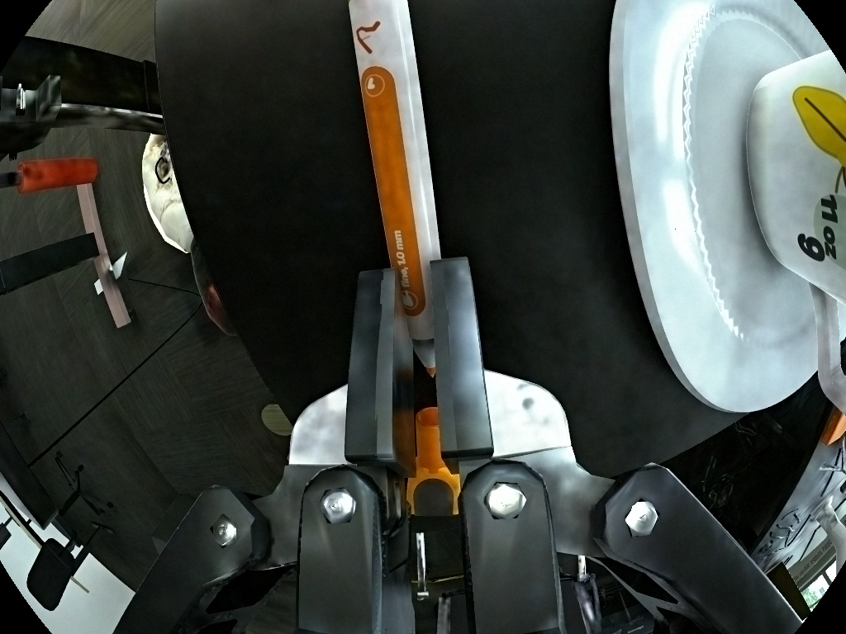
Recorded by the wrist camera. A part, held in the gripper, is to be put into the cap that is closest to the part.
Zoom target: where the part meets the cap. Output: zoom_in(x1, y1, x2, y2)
zoom_in(330, 270, 540, 480)
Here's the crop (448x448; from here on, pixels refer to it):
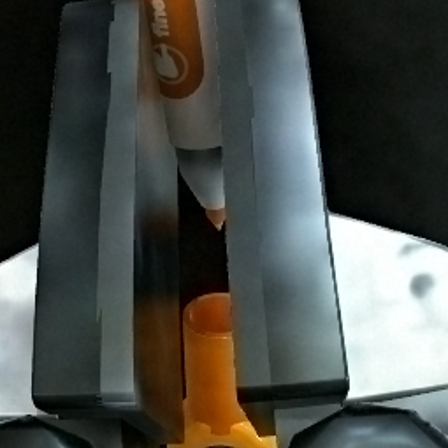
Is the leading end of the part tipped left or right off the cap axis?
Right
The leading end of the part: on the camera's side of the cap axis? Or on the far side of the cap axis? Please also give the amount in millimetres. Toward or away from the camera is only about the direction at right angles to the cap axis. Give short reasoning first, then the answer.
Leading end at [219, 231], cap at [220, 314]
Gap along the axis ≈ 16.0 mm
Pushed straight in, it lands at [220, 333]
Its miss has a component of 19.5 px towards the camera
Scale that way ≈ 4.56 px/mm
Offset = 19.5 / 4.56 = 4.3 mm
Answer: 4.3 mm to the camera's side
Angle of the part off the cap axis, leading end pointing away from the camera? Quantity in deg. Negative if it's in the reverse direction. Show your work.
If it were straight, the part would be seen about 59° from end-on
It's seen about 48° from end-on
Its rear end leans 59 - 48 = 11° towards the camera, so its leading end points away from the camera
Answer: +11
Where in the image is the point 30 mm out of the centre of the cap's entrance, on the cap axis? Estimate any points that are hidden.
[216, 110]
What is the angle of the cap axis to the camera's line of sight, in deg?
52
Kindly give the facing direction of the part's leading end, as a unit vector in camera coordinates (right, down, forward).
[0.13, 0.84, 0.52]
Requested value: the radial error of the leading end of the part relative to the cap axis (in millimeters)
4.3
